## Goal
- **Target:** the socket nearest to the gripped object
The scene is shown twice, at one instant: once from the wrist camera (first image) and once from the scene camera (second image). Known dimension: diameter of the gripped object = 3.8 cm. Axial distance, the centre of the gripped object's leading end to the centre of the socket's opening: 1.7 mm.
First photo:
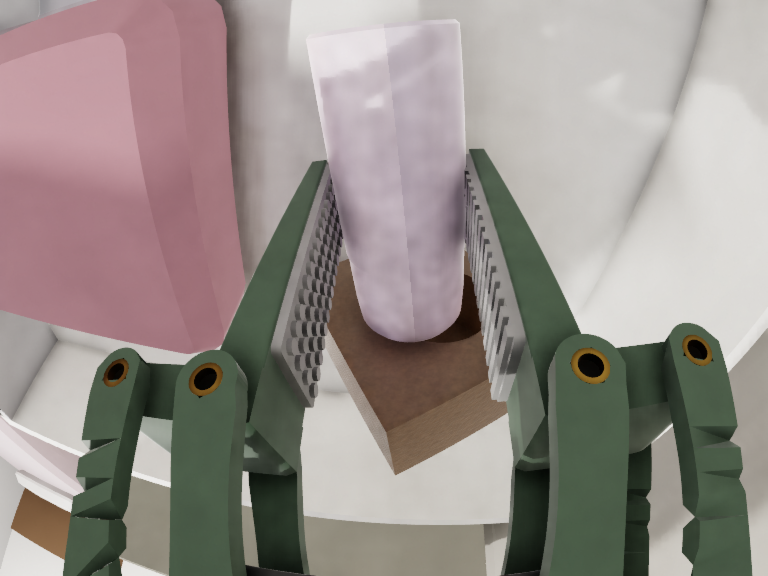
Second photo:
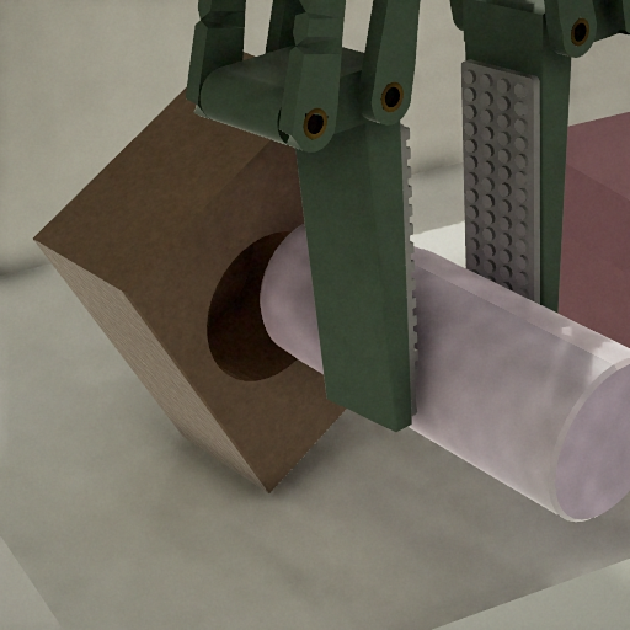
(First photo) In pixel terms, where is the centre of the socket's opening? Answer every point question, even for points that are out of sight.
[441, 303]

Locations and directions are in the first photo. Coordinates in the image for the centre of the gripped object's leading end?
[411, 309]

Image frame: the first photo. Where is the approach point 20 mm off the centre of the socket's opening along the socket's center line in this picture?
[442, 261]

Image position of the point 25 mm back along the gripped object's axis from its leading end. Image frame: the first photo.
[406, 253]

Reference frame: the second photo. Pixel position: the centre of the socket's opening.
[270, 307]

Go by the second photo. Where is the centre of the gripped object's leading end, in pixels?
[310, 278]

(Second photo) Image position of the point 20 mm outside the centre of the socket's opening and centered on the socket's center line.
[324, 336]

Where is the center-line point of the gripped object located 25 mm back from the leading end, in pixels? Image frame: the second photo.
[380, 316]

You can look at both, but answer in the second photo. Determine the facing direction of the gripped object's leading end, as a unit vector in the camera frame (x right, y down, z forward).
[-0.67, -0.37, 0.65]

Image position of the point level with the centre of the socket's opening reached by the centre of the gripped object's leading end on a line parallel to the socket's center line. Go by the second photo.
[305, 276]

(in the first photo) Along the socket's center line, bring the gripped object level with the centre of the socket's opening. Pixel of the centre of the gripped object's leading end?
[412, 312]

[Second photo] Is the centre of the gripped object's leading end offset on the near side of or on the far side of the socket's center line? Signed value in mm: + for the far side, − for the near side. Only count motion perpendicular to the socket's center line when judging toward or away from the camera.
6.0

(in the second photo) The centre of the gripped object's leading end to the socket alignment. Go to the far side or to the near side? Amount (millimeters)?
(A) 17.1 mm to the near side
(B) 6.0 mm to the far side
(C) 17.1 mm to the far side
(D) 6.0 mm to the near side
D

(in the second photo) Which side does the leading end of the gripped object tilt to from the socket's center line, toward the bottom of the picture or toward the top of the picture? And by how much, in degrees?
up, 1°

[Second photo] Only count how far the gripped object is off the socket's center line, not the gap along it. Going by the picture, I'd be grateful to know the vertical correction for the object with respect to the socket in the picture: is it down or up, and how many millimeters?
Down, 10.7 mm

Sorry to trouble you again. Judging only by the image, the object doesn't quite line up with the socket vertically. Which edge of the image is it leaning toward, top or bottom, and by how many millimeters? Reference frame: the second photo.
Top, 10.7 mm

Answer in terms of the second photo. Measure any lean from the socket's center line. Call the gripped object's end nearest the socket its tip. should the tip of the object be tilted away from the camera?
yes

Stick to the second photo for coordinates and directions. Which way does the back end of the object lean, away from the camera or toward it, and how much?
Away from the camera, 2 degrees.

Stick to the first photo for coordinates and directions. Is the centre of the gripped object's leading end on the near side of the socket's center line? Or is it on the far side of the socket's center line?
near side

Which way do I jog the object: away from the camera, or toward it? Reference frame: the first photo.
away
